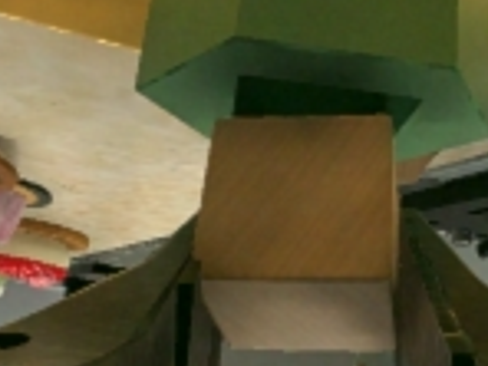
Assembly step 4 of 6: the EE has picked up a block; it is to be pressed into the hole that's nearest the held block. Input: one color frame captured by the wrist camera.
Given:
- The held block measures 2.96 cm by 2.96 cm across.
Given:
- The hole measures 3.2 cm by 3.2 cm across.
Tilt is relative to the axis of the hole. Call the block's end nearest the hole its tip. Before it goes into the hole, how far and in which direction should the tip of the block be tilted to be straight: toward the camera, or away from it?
18° toward the camera
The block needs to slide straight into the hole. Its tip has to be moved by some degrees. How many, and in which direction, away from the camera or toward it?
18 degrees, toward the camera.
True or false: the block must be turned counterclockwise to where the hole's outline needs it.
False
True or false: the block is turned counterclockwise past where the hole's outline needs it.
True
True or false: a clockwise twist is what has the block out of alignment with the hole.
False
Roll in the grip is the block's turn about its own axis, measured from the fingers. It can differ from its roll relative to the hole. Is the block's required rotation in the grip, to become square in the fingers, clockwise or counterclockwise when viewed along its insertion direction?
Clockwise
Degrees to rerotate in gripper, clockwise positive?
+8°
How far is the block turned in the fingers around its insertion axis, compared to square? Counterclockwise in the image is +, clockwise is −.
8°
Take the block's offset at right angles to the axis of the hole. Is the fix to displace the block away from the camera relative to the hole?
Yes
